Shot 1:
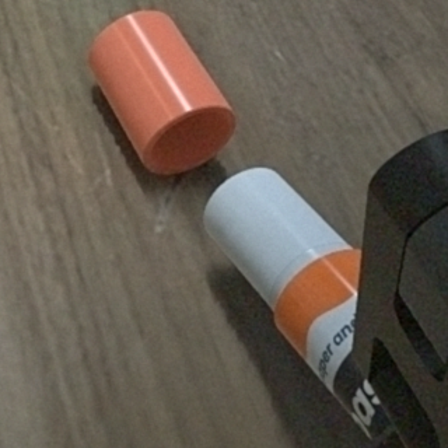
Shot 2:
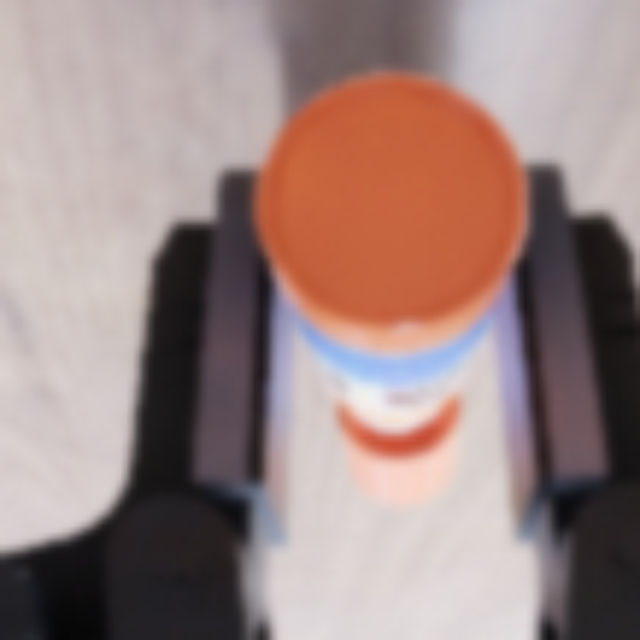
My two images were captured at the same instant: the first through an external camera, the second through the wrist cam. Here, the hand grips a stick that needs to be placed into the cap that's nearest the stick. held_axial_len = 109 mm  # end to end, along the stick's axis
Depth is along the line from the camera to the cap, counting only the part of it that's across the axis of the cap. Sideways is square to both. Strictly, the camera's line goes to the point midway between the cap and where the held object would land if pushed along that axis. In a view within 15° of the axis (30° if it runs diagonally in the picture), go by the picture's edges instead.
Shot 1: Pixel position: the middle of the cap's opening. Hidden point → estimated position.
(190, 141)
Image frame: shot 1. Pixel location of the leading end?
(242, 203)
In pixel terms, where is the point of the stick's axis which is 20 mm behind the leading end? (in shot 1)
(292, 257)
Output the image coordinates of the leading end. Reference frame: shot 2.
(394, 375)
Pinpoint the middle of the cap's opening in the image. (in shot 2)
(398, 401)
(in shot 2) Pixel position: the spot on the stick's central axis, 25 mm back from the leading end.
(393, 353)
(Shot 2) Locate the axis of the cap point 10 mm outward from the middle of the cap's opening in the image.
(397, 383)
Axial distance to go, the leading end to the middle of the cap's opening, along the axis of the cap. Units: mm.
23 mm
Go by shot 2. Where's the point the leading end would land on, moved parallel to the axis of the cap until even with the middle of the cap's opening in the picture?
(397, 419)
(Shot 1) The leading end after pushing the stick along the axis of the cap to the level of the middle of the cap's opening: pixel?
(196, 130)
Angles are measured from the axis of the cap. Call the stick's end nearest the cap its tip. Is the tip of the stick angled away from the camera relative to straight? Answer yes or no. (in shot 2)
yes
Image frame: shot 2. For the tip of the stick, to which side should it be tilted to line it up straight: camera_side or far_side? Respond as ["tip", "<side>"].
["tip", "camera_side"]
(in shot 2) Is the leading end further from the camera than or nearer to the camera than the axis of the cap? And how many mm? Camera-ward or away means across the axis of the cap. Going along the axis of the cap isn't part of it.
4 mm nearer
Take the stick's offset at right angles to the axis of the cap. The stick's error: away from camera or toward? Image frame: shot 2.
Toward the camera.
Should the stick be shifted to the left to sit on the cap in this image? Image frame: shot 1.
Yes
